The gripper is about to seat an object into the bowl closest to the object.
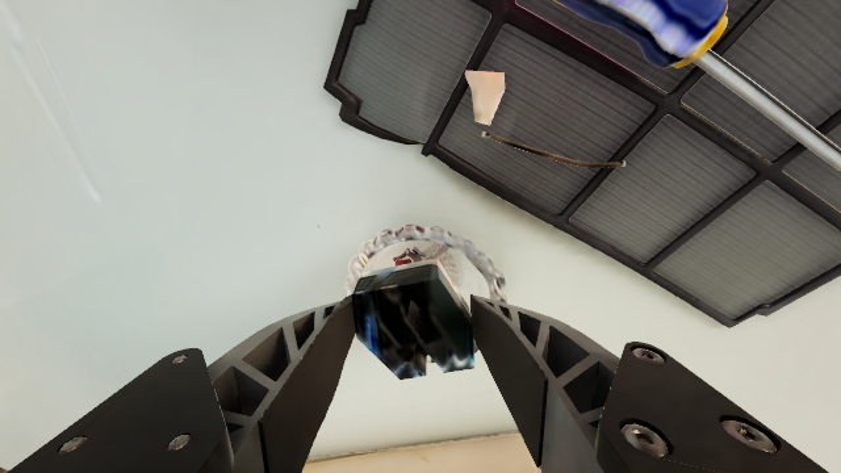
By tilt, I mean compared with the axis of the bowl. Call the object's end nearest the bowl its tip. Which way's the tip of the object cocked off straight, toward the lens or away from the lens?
Away
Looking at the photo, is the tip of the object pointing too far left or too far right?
It's pointing too far left.
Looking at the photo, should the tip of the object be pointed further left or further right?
It should be pointed further right.
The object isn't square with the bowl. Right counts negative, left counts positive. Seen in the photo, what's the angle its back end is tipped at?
-10°
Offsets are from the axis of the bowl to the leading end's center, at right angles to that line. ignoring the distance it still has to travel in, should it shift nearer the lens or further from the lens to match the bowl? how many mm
further from the lens, 13.3 mm
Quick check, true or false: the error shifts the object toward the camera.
True
